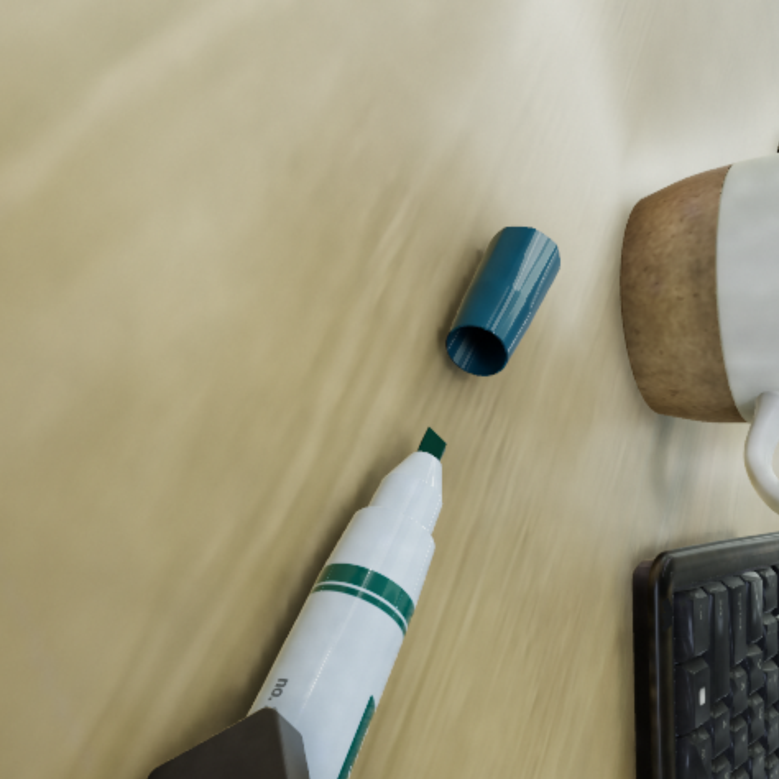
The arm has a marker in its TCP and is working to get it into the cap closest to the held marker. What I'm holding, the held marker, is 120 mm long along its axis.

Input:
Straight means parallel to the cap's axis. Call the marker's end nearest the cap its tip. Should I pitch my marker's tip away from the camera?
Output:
Yes.
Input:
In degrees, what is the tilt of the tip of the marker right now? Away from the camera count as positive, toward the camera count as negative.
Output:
-2.4°
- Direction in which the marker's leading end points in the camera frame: [0.35, -0.76, 0.55]
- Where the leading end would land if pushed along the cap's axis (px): (476, 348)
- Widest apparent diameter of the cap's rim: 62 px
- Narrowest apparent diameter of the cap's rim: 45 px
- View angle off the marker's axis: 52.1 degrees
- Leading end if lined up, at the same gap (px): (434, 434)
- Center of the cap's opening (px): (476, 351)
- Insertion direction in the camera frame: [0.37, -0.72, 0.58]
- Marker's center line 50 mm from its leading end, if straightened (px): (325, 646)
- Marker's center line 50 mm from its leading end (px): (332, 656)
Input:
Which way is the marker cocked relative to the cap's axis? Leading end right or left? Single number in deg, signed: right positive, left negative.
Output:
-1.9
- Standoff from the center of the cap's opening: 25.6 mm
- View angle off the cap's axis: 43.7 degrees
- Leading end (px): (434, 432)
